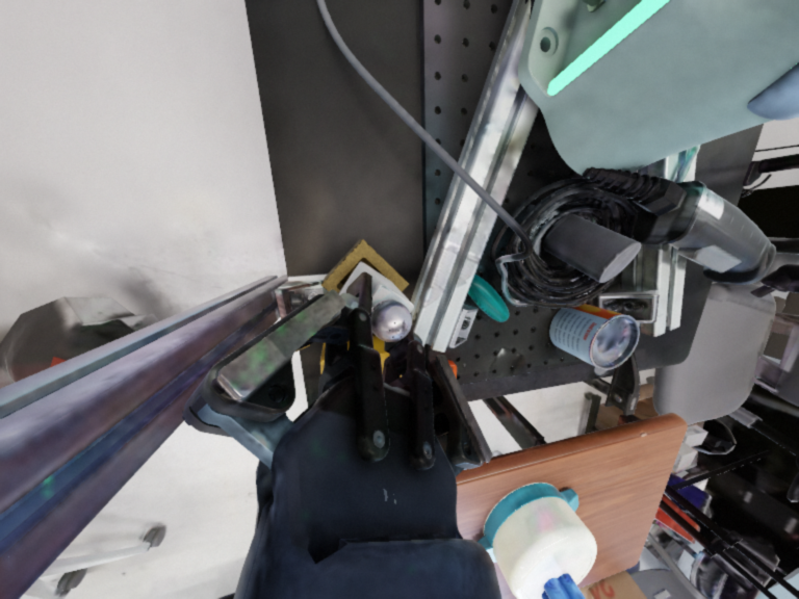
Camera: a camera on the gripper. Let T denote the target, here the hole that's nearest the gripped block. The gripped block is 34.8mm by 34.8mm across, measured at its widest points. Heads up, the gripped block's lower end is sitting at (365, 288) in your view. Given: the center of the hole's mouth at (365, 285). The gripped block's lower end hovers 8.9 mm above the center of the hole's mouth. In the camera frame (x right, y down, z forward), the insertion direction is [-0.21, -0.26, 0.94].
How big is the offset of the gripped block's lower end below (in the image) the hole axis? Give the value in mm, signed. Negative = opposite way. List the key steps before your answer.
Leading end at (365, 288), hole at (365, 285)
Gap along the axis ≈ 8.9 mm
Pushed straight in, it lands at (364, 286)
Its miss has a component of 1.1 px toward the bottom of the picture
Scale that way ≈ 1.11 px/mm
Offset = 1.1 / 1.11 = 1.0 mm
So: +1.0
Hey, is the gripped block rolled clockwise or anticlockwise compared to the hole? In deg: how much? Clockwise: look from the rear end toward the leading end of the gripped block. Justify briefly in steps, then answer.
Across its leading end, its midline runs from (353, 304) to (377, 271)
Matched to the hole, that would run from (351, 303) to (379, 273)
So it's rolled about 8° anticlockwise
So: Anticlockwise, 8 degrees
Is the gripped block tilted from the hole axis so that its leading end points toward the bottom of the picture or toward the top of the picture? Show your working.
Leading end at (365, 288)
50 mm back along its center line: (382, 310)
If it were straight, that would be at (371, 305)
The difference has a component of 6.6 px toward the bottom of the picture
At about 1.47 px/mm, that's 6.6 / 1.47 = 4.5 mm
Its rear end leans asin(4.5 / 50) = 5° that way, so its leading end points toward the top of the picture
So: Up
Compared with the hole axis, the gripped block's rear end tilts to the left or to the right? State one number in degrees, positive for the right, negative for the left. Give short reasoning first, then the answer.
Leading end at (365, 288)
50 mm back along its center line: (382, 310)
If it were straight, that would be at (371, 305)
The difference has a component of 11.3 px to the right
At about 1.54 px/mm, that's 11.3 / 1.54 = 7.3 mm
Its rear end leans asin(7.3 / 50) = 8° that way, so its leading end points to the left
So: +8
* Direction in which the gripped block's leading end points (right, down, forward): [-0.35, -0.33, 0.87]
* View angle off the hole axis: 12 degrees
